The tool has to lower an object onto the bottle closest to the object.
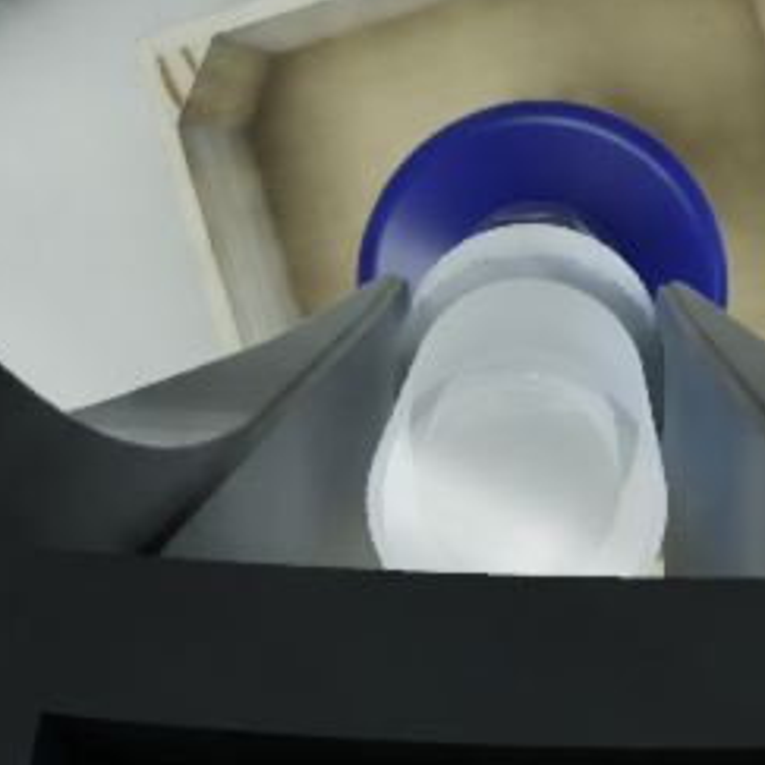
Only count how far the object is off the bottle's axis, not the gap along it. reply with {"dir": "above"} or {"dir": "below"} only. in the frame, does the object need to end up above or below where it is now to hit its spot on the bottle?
{"dir": "above"}
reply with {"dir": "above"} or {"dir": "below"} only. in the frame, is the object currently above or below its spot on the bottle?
{"dir": "below"}
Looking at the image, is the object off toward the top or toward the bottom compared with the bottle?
It's off toward the bottom of the image.
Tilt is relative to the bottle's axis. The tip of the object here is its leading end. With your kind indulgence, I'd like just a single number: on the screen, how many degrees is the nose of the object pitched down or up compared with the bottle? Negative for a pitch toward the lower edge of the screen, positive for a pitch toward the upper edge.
+5°
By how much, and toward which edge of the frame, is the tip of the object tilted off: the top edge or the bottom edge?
5° toward the top edge
